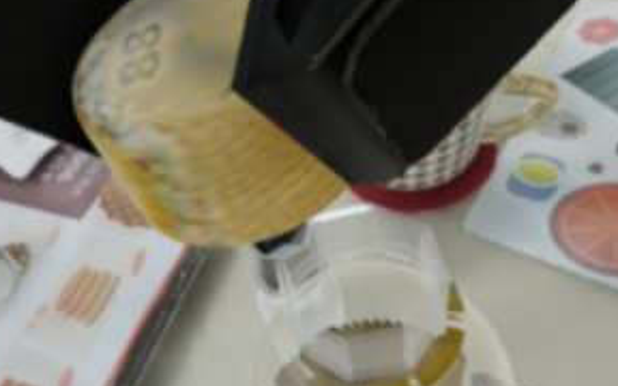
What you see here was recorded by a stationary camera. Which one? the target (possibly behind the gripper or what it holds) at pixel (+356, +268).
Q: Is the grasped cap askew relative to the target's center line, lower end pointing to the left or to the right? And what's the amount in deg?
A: Right, 4.3 degrees

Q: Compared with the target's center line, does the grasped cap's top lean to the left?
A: Yes

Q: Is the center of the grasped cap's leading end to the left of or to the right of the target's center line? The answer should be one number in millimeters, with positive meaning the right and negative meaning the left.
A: -10.6

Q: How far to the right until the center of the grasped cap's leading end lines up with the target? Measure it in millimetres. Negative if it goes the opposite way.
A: +10.6

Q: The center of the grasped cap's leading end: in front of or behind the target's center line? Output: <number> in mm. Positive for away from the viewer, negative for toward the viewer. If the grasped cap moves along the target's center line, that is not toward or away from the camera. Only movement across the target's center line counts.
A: +5.7

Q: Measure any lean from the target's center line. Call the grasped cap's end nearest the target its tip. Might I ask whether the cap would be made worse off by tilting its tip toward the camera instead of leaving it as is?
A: Yes

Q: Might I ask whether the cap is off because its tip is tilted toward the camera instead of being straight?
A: Yes

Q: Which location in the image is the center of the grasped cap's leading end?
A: [247, 147]

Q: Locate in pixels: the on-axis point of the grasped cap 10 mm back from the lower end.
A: [219, 82]

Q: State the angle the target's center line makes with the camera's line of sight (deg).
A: 32.2 degrees

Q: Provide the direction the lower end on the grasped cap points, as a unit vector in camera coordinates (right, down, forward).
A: [0.35, 0.54, 0.77]

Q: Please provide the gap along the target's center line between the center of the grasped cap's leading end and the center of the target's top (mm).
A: 23.7 mm

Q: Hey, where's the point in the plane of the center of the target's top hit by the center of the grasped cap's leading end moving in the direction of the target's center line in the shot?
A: [281, 253]
